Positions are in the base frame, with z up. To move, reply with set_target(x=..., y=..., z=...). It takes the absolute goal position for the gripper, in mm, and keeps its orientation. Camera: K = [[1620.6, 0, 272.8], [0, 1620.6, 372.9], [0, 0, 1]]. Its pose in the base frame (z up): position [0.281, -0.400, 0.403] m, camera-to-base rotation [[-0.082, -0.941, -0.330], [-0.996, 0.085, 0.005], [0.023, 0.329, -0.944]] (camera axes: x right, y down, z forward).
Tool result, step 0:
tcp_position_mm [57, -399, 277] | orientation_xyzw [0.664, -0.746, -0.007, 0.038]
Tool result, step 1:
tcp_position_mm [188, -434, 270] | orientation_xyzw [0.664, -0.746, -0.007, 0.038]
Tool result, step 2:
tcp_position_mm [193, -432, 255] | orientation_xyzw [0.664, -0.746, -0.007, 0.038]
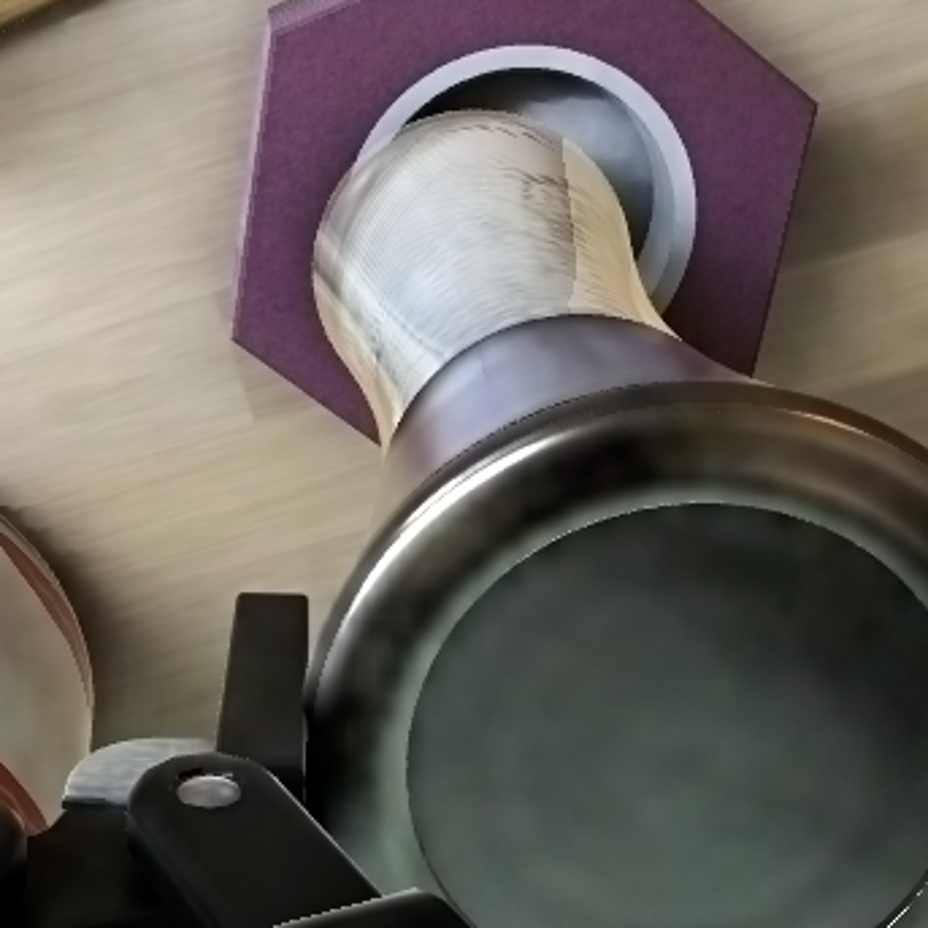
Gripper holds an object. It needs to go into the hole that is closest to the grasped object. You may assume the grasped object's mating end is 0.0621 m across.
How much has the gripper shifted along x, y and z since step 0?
[136, -33, -22]
